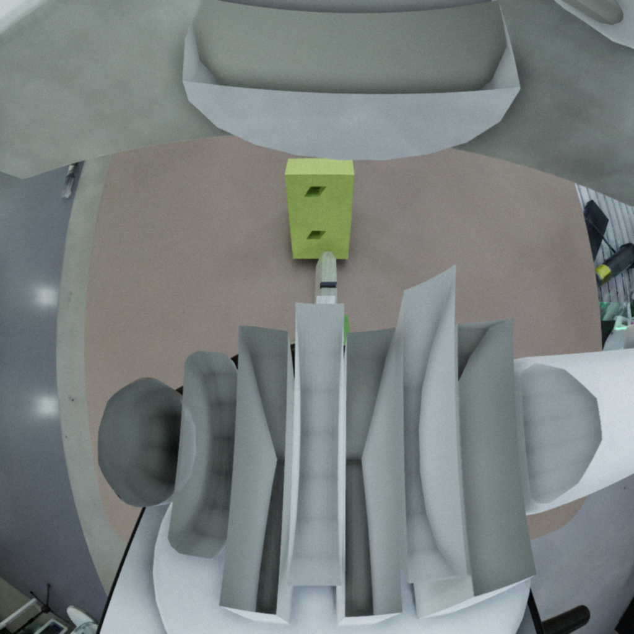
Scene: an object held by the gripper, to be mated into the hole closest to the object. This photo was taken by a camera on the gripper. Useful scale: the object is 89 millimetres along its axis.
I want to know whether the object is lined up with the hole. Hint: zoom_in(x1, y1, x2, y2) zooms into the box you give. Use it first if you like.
zoom_in(280, 220, 380, 320)
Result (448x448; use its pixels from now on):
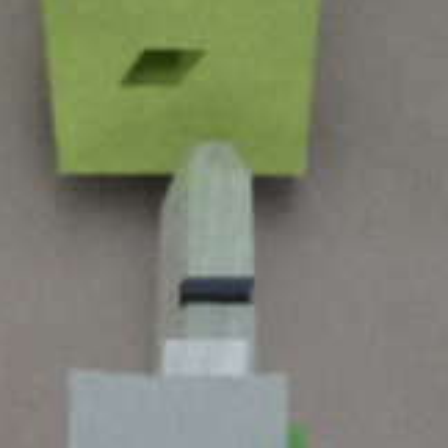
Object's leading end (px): (206, 149)
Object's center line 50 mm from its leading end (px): (204, 350)
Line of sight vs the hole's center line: 40°
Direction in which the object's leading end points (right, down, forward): [0.03, -0.75, 0.66]
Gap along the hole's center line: 11.4 mm
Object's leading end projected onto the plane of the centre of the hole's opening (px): (206, 106)
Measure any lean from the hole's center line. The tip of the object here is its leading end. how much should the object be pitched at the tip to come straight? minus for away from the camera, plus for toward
+7°
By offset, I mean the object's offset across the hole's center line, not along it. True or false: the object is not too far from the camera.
False
